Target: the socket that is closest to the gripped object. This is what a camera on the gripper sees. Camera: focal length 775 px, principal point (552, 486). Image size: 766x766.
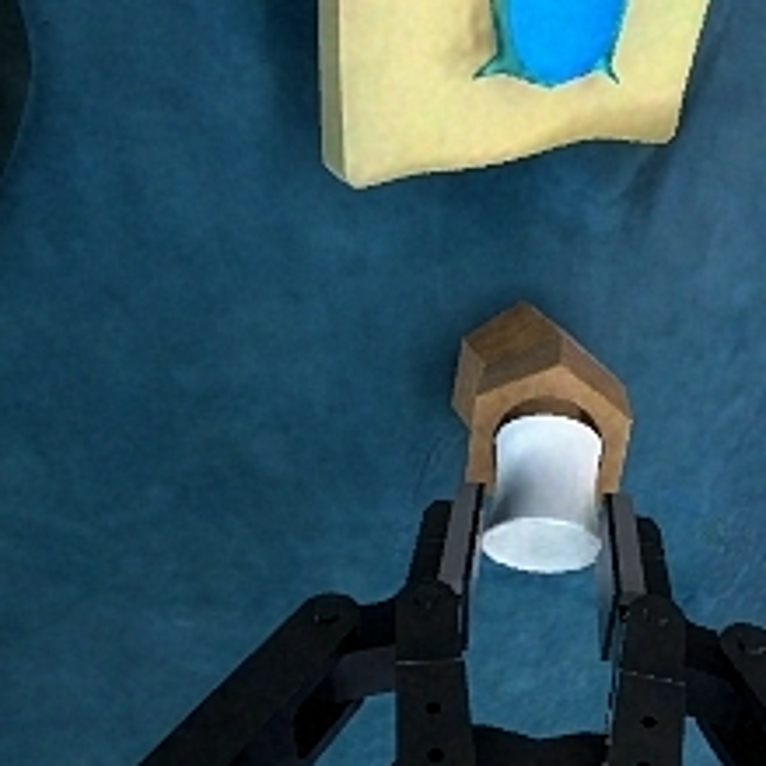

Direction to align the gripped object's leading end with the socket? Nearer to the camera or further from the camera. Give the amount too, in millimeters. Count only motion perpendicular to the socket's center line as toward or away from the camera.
5.2 mm further
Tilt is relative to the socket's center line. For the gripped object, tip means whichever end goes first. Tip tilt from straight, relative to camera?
37° toward the camera.
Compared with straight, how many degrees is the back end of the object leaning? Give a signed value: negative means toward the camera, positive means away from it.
+37°
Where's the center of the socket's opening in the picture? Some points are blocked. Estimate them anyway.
(547, 450)
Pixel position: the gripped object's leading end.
(548, 445)
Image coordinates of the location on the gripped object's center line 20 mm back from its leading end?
(544, 511)
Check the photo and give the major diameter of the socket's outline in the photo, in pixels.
112
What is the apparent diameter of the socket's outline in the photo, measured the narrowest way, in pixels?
104
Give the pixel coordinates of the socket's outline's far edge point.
(544, 500)
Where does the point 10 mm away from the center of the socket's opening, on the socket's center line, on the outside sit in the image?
(546, 463)
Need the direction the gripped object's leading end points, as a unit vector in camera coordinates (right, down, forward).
[0.05, -0.88, 0.48]
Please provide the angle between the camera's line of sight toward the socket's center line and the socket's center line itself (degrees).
22
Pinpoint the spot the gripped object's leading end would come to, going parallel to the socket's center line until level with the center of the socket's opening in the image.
(549, 433)
